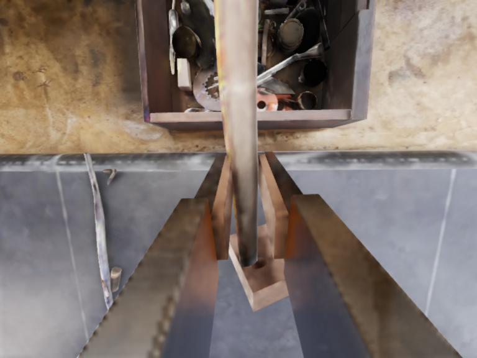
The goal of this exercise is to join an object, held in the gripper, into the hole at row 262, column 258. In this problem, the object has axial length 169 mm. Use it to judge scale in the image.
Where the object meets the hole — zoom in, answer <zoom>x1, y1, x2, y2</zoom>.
<zoom>140, 188, 310, 358</zoom>
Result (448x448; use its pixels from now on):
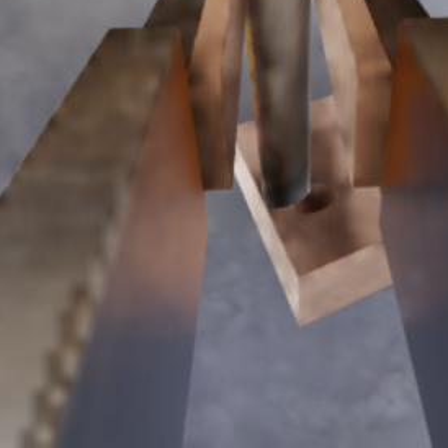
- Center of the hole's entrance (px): (313, 197)
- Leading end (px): (286, 199)
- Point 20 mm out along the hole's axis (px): (313, 142)
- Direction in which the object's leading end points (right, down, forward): [0.05, 0.92, 0.39]
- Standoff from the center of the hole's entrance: 19 mm
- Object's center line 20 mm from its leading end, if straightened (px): (283, 131)
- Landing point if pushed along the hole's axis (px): (289, 254)

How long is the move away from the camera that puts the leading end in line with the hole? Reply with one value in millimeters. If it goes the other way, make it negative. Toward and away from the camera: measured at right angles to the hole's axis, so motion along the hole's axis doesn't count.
16

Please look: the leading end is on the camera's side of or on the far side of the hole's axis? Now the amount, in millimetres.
16 mm to the camera's side

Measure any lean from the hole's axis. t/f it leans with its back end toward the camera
false

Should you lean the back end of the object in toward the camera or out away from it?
toward
